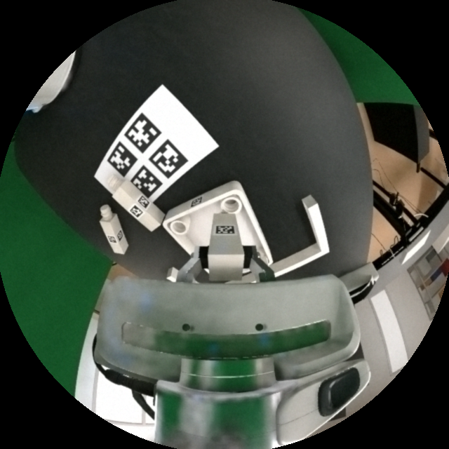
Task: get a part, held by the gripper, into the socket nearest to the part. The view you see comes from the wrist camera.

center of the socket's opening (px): [231, 206]
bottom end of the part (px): [224, 216]
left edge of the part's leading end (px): [217, 217]
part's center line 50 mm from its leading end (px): [224, 230]
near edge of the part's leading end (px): [223, 210]
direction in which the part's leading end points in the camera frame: [-0.01, -0.40, 0.92]
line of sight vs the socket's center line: 34 degrees
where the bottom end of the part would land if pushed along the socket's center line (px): [224, 214]
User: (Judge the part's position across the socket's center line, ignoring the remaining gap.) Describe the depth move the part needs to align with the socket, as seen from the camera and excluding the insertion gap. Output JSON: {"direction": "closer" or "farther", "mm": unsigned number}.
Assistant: {"direction": "closer", "mm": 16.2}
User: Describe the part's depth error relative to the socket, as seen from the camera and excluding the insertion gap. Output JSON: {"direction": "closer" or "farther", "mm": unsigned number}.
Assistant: {"direction": "farther", "mm": 16.2}
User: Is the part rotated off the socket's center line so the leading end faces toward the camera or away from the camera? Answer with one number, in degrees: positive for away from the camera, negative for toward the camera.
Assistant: 16
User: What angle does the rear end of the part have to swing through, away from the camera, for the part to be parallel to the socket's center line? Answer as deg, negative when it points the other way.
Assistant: 16
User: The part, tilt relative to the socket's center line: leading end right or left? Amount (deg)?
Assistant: left, 1 degree
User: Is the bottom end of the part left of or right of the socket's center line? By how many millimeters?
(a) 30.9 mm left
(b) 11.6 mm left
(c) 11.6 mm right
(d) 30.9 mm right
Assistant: b
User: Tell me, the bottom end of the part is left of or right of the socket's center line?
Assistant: left
